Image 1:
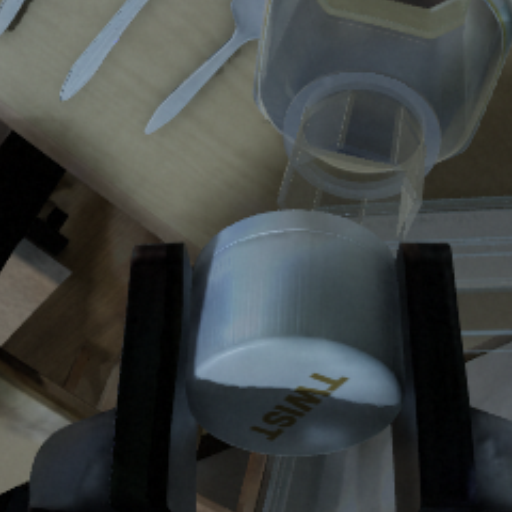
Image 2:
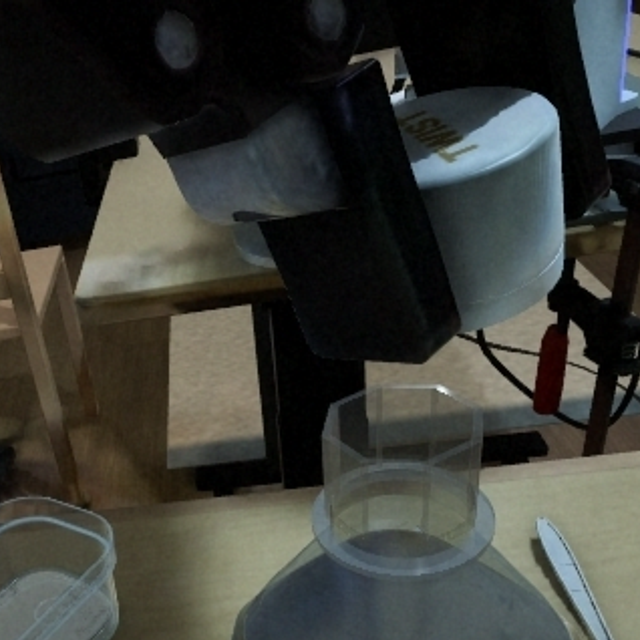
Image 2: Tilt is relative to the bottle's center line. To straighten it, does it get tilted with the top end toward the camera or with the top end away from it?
Top away

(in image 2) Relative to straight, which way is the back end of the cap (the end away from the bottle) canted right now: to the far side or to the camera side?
Camera side

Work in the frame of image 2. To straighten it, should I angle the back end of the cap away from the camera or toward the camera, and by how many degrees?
Away from the camera, 8 degrees

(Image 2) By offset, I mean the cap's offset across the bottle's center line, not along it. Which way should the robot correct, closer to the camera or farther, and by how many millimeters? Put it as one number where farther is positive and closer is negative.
-2.3 mm

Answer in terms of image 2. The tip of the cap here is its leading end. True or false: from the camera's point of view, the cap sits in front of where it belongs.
False

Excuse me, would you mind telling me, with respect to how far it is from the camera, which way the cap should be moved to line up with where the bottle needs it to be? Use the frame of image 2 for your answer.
Nearer the camera

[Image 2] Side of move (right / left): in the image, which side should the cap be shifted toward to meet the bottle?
Left

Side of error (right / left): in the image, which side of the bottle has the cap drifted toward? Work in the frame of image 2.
Right

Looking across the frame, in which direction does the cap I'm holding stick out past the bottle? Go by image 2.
To the right.

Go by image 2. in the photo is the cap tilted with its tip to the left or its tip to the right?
right
